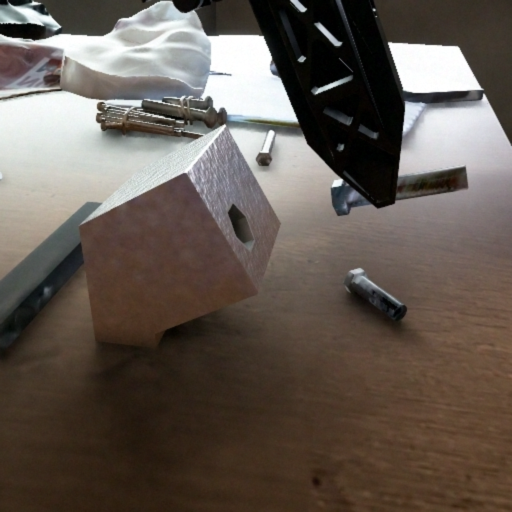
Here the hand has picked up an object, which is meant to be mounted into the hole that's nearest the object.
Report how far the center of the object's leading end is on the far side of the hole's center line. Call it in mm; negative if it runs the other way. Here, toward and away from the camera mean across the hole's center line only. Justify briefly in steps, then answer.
Leading end at (334, 198), hole at (241, 226)
Gap along the axis ≈ 35.3 mm
Pushed straight in, it lands at (242, 238)
Its miss has a component of 3.6 px toward the camera
Scale that way ≈ 1.04 px/mm
Offset = 3.6 / 1.04 = 3.5 mm
=> -3.5

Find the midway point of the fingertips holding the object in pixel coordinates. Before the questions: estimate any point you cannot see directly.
(382, 200)

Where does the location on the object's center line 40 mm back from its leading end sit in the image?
(464, 177)

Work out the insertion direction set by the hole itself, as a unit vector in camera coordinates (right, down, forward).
[-0.86, 0.36, 0.36]

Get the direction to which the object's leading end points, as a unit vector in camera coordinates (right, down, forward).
[-0.92, 0.12, 0.38]

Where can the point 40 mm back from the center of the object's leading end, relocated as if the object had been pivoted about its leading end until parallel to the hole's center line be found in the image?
(456, 145)
